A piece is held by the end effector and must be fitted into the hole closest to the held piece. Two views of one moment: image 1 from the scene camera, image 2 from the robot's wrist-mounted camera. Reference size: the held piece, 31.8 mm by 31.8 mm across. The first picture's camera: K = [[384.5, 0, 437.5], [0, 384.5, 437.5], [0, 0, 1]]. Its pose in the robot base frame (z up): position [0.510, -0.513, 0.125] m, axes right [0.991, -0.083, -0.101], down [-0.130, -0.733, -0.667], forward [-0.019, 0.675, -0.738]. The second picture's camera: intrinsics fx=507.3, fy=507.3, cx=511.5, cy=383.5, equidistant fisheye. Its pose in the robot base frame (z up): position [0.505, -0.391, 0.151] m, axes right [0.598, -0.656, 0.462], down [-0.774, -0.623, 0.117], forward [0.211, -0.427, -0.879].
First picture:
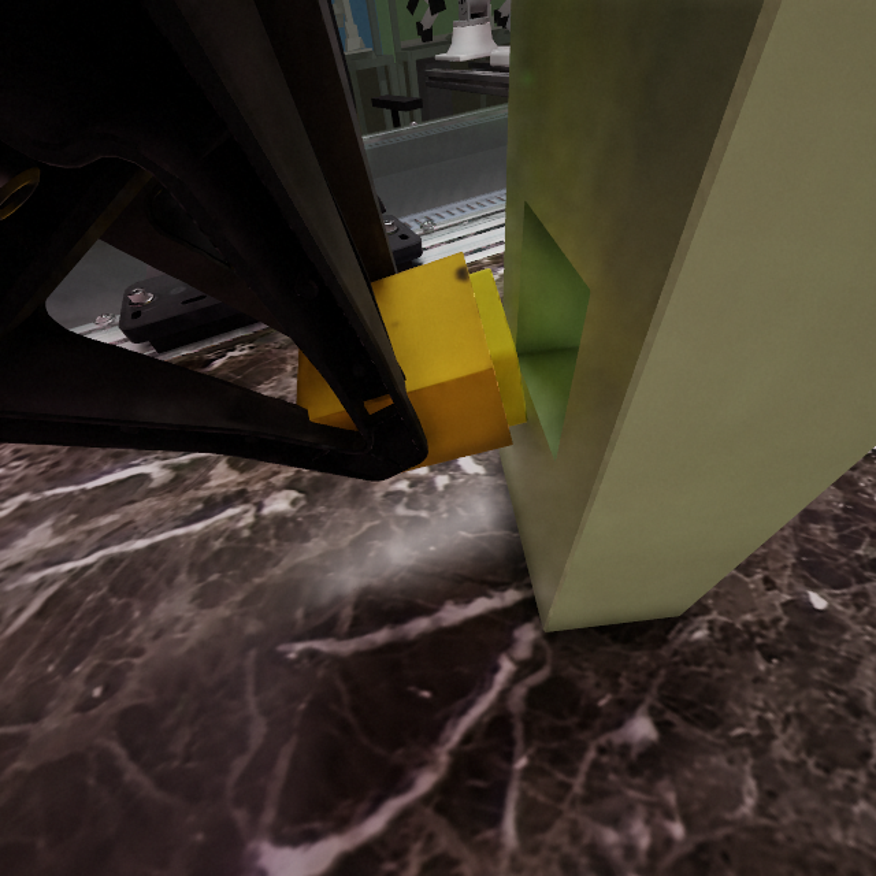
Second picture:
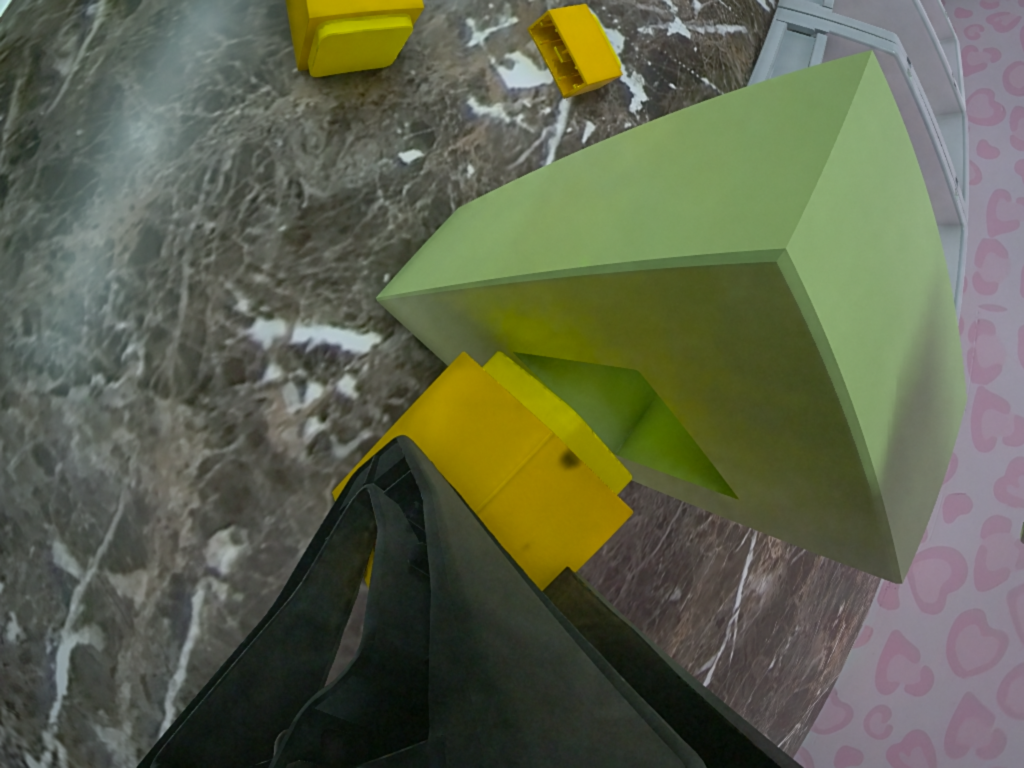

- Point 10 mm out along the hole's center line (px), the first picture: (489, 340)
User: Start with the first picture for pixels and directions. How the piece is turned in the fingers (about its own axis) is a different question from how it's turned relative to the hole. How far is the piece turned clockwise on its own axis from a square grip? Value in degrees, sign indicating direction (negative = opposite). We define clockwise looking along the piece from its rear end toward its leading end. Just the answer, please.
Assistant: 13
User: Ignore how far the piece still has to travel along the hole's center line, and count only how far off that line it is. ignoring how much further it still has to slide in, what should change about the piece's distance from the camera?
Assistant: make it closer
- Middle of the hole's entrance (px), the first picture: (540, 333)
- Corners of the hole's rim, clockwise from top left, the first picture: (524, 199), (590, 290), (555, 463), (515, 354)
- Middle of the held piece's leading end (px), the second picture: (566, 414)
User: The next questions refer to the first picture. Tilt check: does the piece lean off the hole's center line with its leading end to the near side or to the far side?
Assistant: Near side
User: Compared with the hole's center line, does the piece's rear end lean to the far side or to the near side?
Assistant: Far side
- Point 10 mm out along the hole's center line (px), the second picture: (593, 467)
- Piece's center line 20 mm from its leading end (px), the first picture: (425, 373)
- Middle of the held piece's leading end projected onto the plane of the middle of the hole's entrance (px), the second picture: (579, 395)
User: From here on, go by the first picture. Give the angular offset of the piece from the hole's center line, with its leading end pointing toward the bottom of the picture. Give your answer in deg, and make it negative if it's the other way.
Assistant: -9
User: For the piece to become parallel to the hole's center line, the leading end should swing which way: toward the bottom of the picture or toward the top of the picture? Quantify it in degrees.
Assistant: 9° down
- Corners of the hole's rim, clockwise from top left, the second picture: (512, 351), (637, 370), (739, 500), (614, 454)
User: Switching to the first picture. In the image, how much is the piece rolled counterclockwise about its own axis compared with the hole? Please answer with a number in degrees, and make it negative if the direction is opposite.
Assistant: -14
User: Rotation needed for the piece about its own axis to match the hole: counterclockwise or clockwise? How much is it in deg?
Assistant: 14° counterclockwise
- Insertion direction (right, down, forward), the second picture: [0.60, -0.77, 0.21]
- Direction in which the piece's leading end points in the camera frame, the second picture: [0.69, -0.72, 0.04]
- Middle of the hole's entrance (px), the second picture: (623, 423)
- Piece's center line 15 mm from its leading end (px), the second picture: (510, 472)
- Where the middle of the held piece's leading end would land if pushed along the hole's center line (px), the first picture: (529, 346)
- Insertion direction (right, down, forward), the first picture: [0.99, -0.13, -0.02]
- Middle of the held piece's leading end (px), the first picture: (510, 348)
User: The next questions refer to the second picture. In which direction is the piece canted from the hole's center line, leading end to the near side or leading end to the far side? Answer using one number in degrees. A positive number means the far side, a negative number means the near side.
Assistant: -9
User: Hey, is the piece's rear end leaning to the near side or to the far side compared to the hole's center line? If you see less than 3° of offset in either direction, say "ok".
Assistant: Far side
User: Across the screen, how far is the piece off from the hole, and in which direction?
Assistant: 9.7 mm to the left
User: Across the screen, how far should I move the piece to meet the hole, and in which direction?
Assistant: 9.7 mm to the right
